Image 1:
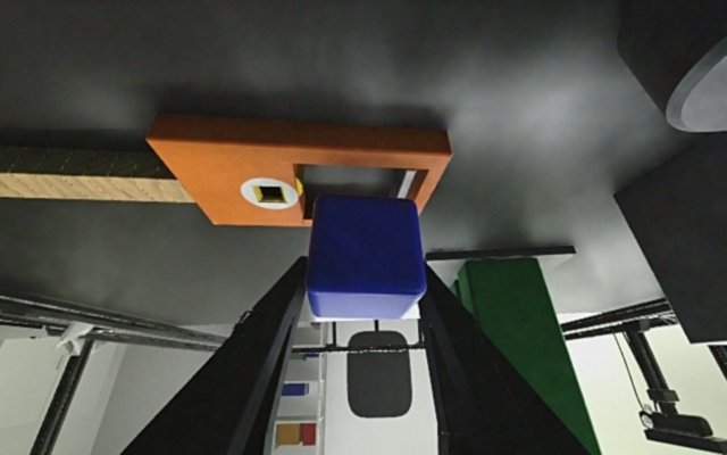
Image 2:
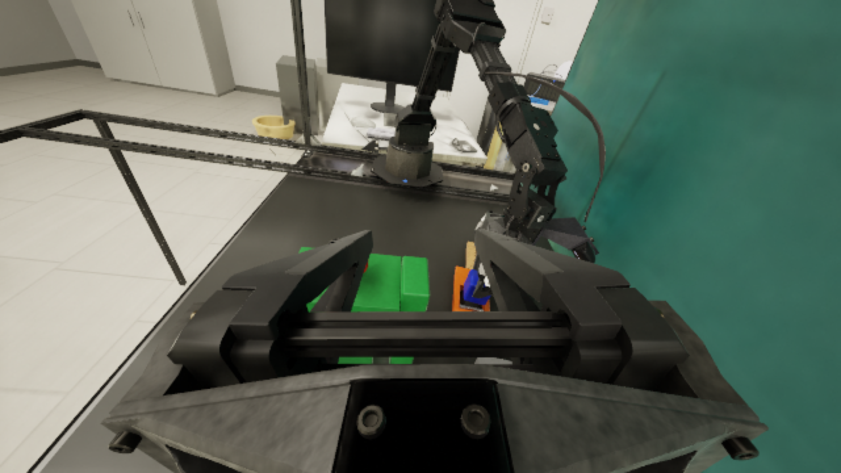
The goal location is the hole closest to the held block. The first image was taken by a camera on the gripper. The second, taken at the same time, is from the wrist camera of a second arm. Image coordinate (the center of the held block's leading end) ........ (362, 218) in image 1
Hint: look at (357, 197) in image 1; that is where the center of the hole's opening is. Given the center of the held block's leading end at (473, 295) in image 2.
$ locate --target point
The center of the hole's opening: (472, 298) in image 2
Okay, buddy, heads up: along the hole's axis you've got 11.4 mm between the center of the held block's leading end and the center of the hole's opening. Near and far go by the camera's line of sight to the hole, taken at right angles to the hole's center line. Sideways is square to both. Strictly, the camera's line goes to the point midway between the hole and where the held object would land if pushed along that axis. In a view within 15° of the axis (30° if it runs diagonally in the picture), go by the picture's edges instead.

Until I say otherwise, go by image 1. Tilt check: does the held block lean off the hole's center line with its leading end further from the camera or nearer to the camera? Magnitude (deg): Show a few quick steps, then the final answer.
If it were straight, the held block would be seen about 61° from end-on
It's seen about 57° from end-on
Its rear end leans 61 - 57 = 4° nearer to the camera, so its leading end points further from the camera
=> Further, 4 deg
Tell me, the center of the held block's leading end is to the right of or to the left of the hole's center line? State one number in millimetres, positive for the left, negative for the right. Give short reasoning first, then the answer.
Leading end at (362, 218), hole at (357, 197)
Gap along the axis ≈ 11.4 mm
Pushed straight in, it lands at (362, 197)
Its miss has a component of 4.9 px to the right
Scale that way ≈ 2.12 px/mm
Offset = 4.9 / 2.12 = 2.3 mm
=> -2.3
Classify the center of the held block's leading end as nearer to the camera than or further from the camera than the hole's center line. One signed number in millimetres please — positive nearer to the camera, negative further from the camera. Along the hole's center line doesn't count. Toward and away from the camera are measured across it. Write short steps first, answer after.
Image 1: leading end at (362, 218), hole at (357, 197)
Image 2: leading end at (473, 295), hole at (472, 298)
Let g be the gap along the axis, d the offset away from image 1's camera, and s the offset to the right in image 1
s ≈ 2.3 mm
In image 1 it looks 9.5 mm out along the axis: 0.84 g + 0.55 d - 0.01 s = 9.5
In image 2 it looks 0.9 mm across the axis (right is positive): -0.93 d + 0.37 s = 0.9
Solving: g = 11.4 mm, d = -0.1 mm
=> 0.1
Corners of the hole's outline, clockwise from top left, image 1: (291, 163), (428, 170), (403, 221), (302, 219)
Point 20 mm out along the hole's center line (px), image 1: (358, 236)
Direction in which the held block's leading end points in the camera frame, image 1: [0.00, -0.85, 0.52]
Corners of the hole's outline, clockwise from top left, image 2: (460, 284), (483, 289), (485, 313), (459, 307)
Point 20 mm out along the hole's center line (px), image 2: (475, 290)
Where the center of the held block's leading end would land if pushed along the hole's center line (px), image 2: (472, 299)
